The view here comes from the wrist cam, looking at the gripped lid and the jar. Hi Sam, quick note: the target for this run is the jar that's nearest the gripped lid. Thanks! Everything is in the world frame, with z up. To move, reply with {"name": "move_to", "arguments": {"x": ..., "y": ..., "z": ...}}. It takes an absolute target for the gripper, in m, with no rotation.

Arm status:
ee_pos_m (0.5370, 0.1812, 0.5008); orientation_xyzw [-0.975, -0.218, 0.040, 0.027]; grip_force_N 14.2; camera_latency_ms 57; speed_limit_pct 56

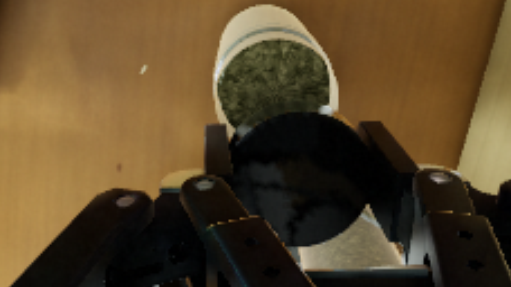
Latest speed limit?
56%
